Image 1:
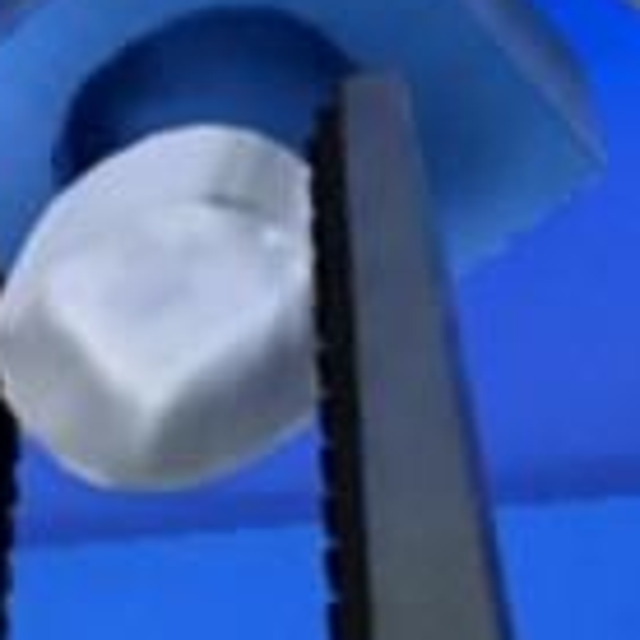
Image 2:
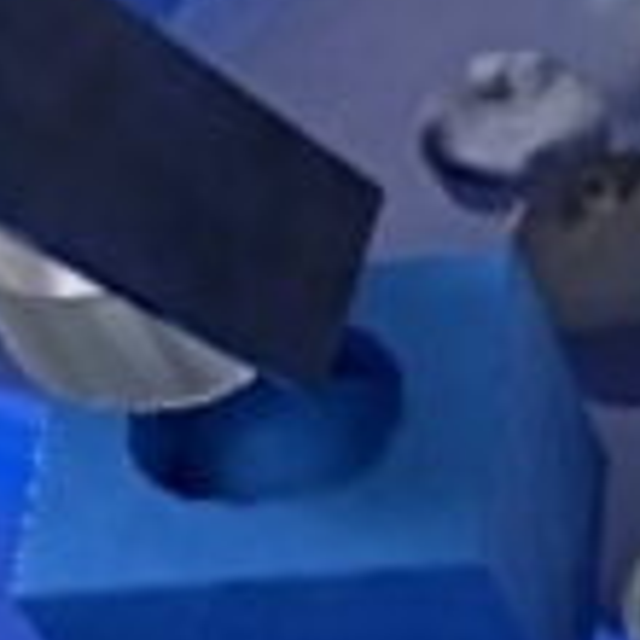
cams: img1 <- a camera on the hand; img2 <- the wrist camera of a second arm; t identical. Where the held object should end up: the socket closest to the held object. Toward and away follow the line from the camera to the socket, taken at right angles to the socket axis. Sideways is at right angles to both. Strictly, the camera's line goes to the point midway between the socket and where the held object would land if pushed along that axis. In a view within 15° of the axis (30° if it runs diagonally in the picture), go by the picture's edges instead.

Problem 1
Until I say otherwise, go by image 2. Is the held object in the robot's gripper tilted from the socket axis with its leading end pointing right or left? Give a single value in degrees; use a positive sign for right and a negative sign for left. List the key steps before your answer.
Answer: Leading end at x=163, y=324
10 mm back along its center line: x=114, y=245
If it were straight, that would be at x=115, y=246
The difference has a component of 0.9 px left
At about 10.19 px/mm, that's 0.9 / 10.19 = 0.1 mm
Its rear end leans asin(0.1 / 10) = 1° that way, so its leading end points right
Answer: 1
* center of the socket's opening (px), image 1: x=215, y=158
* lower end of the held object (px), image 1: x=188, y=271
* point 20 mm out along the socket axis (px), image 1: x=192, y=248
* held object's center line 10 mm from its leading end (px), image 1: x=172, y=324
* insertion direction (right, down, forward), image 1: [0.12, -0.43, 0.90]
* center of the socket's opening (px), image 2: x=265, y=409
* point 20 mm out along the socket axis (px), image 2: x=177, y=260
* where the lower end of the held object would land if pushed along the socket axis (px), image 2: x=229, y=431
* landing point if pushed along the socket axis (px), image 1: x=205, y=204
